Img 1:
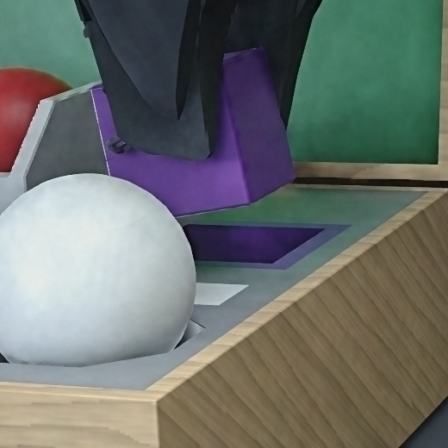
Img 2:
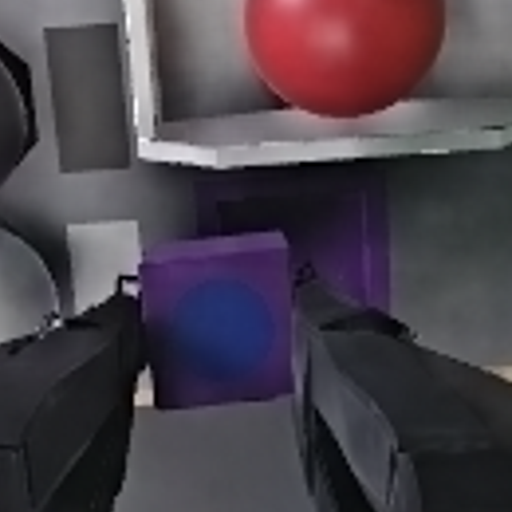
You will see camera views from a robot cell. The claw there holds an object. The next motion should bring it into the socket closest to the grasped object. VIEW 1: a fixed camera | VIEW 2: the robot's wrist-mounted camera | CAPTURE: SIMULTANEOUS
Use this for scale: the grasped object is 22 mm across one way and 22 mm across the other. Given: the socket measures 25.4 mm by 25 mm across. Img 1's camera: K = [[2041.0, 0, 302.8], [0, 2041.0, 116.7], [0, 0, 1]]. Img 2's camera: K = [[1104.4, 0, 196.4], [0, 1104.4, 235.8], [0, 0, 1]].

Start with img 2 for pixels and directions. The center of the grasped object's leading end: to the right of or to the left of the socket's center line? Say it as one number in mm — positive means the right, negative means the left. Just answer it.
-12.3
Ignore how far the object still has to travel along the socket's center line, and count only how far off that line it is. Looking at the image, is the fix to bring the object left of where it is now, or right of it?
The fix is to bring it right.
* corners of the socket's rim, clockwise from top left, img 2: (215, 199), (368, 192), (370, 332), (223, 339)
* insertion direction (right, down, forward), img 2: [0.03, -0.28, 0.96]
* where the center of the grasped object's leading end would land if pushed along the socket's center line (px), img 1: (213, 261)
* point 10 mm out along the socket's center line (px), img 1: (225, 182)
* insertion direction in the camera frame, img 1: [0.05, 0.99, 0.16]
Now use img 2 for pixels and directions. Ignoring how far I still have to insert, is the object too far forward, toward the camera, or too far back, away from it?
It's too far back.
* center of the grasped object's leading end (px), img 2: (222, 303)
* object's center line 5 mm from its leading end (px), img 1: (203, 172)
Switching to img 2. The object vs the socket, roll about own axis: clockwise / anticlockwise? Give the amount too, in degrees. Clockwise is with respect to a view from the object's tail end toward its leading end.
3.4° anticlockwise
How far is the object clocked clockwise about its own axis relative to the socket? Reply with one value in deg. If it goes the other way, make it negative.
-3.4
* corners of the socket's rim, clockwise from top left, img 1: (124, 257), (190, 223), (327, 228), (270, 264)
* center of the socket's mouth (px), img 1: (228, 243)
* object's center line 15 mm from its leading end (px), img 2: (222, 321)
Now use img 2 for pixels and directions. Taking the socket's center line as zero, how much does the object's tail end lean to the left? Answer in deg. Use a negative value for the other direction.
-0.8
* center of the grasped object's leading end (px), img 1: (210, 203)
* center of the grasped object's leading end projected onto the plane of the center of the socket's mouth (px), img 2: (223, 285)
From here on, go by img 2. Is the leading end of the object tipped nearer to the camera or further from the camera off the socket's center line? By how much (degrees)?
10.1° further
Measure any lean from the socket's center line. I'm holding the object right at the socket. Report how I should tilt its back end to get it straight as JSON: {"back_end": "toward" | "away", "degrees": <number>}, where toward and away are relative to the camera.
{"back_end": "away", "degrees": 10.1}
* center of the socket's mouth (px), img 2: (294, 267)
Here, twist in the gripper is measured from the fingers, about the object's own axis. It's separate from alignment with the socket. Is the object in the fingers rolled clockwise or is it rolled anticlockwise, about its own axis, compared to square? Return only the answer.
anticlockwise
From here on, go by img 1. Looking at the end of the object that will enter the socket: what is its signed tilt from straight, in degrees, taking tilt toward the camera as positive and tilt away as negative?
4.7°
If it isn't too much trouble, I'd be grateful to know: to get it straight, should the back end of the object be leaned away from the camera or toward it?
Toward
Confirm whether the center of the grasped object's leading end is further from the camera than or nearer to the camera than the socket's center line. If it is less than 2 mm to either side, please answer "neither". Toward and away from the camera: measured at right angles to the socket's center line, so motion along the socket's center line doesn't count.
nearer
